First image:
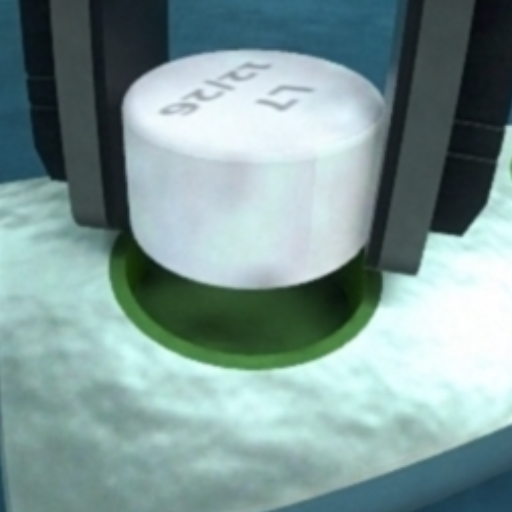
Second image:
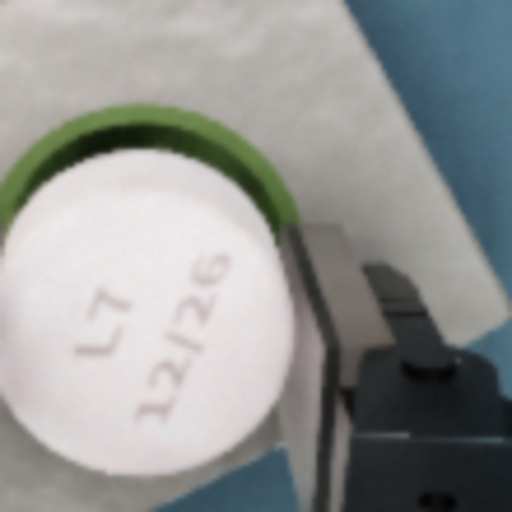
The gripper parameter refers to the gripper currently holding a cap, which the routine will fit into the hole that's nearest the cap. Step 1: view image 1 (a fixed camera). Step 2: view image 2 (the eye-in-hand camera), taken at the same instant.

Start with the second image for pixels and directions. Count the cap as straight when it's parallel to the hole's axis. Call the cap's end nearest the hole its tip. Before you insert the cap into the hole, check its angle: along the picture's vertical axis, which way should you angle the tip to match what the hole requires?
Down
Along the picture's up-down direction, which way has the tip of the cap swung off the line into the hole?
Upward
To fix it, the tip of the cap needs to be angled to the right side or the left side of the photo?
It needs to be angled to the right side.
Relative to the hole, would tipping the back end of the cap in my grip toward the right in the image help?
No
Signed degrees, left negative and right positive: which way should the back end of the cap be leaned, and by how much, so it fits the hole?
-4°
